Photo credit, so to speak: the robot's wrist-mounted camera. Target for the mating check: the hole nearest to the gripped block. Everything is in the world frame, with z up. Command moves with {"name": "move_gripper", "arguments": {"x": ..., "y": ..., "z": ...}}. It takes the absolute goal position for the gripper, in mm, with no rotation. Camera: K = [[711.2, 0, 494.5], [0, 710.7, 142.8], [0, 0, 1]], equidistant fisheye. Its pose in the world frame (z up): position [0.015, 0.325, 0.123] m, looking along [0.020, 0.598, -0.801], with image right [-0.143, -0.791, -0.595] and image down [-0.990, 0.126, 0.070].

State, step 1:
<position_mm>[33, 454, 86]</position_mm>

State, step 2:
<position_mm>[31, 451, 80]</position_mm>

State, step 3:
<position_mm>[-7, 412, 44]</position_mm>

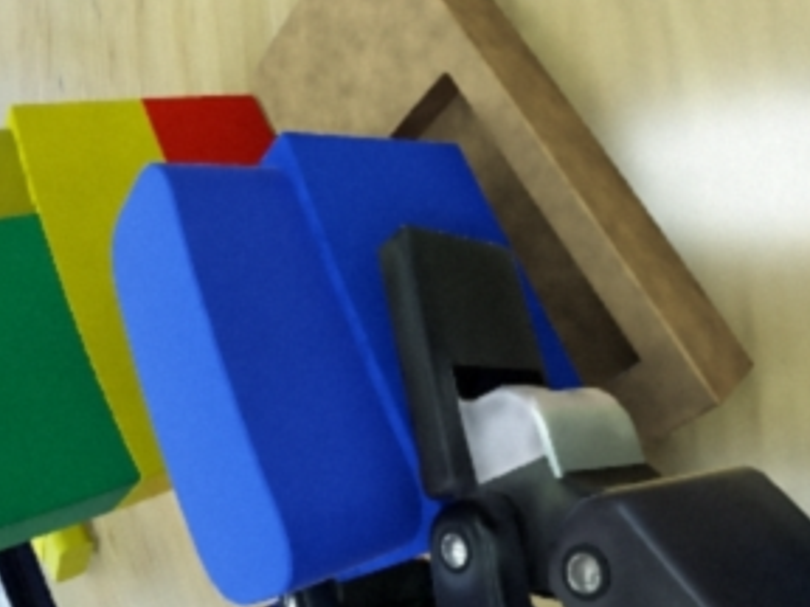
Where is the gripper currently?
[-7, 412, 44]

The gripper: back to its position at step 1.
{"name": "move_gripper", "arguments": {"x": 33, "y": 454, "z": 86}}
